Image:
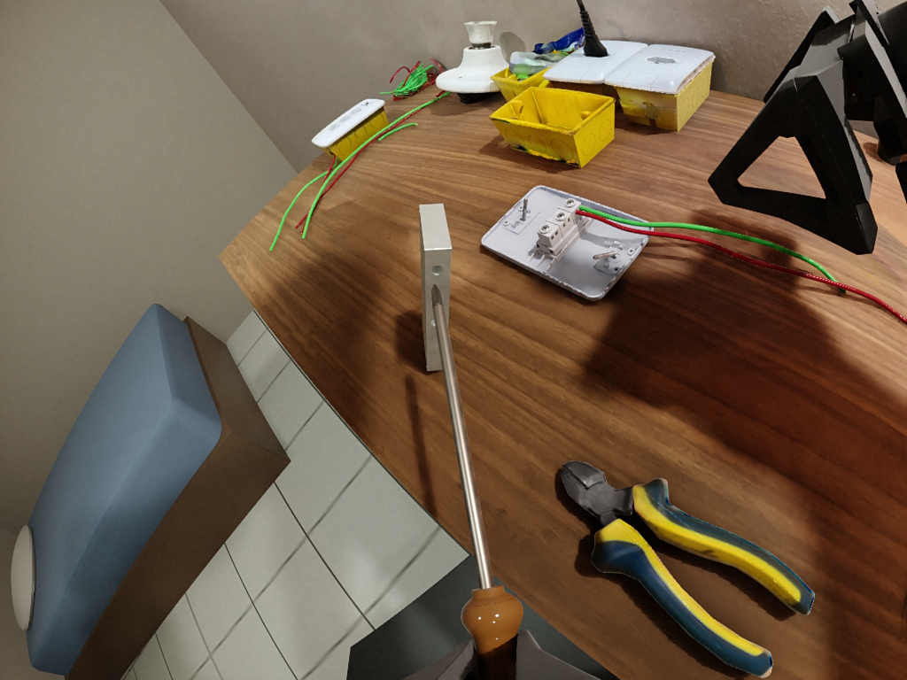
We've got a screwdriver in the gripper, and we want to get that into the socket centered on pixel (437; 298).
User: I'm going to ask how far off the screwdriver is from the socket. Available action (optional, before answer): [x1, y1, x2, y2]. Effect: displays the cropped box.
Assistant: [350, 210, 480, 340]
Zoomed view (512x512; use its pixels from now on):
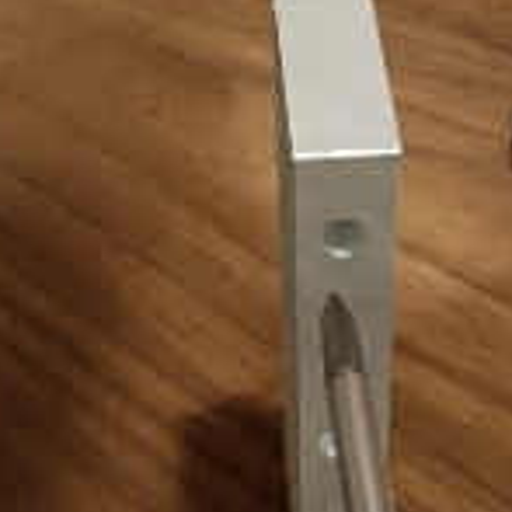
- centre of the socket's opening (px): [342, 346]
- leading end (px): [332, 294]
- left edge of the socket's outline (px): [318, 350]
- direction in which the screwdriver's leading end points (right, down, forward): [-0.16, -0.85, 0.50]
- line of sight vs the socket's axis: 46 degrees

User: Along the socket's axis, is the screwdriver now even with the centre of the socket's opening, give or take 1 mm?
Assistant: no
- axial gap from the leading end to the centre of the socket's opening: 9.0 mm
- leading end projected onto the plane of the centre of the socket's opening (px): [326, 247]
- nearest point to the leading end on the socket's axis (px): [349, 393]

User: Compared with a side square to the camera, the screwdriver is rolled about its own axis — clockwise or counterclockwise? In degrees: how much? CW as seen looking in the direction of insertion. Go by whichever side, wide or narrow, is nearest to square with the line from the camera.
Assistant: Hard to tell from this view: probably between 9 degrees clockwise and 20 degrees counterclockwise. I'd look again from closer, or from another side.

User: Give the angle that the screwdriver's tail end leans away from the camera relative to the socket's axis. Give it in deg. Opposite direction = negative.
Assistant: 8

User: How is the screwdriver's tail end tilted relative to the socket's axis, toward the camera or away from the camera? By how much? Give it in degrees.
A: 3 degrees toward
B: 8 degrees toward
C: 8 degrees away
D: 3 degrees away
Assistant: C

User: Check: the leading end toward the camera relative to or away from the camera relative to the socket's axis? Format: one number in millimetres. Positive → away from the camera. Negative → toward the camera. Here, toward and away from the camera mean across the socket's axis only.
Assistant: -19.6

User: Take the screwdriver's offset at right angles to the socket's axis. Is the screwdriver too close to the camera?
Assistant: Yes.
